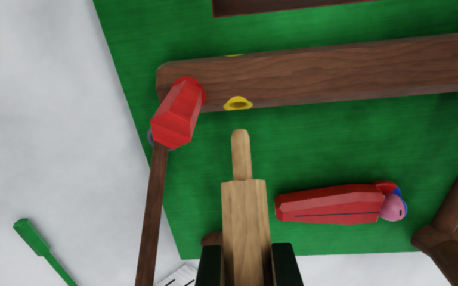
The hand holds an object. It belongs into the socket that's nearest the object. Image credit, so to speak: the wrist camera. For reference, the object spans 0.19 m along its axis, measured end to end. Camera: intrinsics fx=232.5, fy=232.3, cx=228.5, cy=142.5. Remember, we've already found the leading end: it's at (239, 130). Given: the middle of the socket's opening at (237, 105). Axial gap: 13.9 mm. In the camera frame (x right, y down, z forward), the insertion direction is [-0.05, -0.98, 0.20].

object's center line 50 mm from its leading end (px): (247, 255)
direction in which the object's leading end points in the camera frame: [-0.05, -0.96, 0.27]
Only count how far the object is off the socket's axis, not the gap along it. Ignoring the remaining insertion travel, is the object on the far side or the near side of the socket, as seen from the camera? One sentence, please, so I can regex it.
It is on the near side.
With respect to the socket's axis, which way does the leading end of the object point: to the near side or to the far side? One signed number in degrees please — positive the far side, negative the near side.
4
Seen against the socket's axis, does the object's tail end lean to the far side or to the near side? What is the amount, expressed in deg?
near side, 4°
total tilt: 4°
